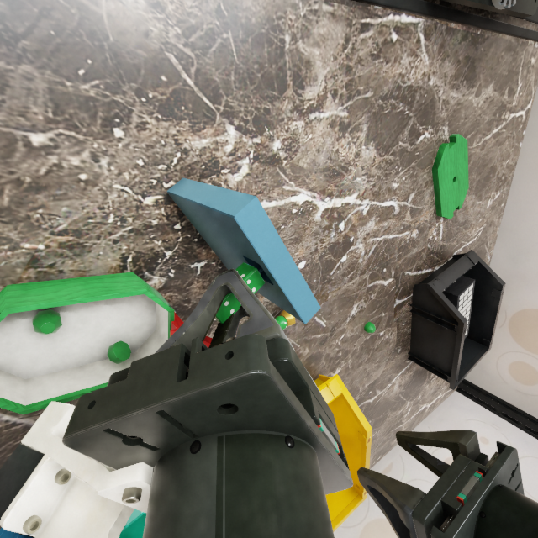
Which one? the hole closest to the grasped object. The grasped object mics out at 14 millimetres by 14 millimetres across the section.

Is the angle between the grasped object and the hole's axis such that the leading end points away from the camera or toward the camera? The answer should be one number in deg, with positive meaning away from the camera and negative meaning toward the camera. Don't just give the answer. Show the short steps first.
If it were straight, the grasped object would be seen about 78° from end-on
It's seen about 72° from end-on
Its back end leans 78 - 72 = 6° toward the camera, so its leading end points away from the camera
Answer: 6
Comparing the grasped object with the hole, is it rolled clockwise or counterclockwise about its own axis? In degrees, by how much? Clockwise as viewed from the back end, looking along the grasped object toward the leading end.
1° clockwise
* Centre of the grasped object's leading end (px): (254, 272)
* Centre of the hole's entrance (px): (257, 270)
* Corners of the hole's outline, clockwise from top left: (241, 254), (259, 264), (274, 285), (256, 275)
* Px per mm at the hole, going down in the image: 1.7
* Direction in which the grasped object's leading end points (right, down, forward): [0.67, -0.66, 0.34]
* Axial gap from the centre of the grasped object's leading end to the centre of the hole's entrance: 1.6 mm
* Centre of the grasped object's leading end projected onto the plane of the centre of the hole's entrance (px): (256, 270)
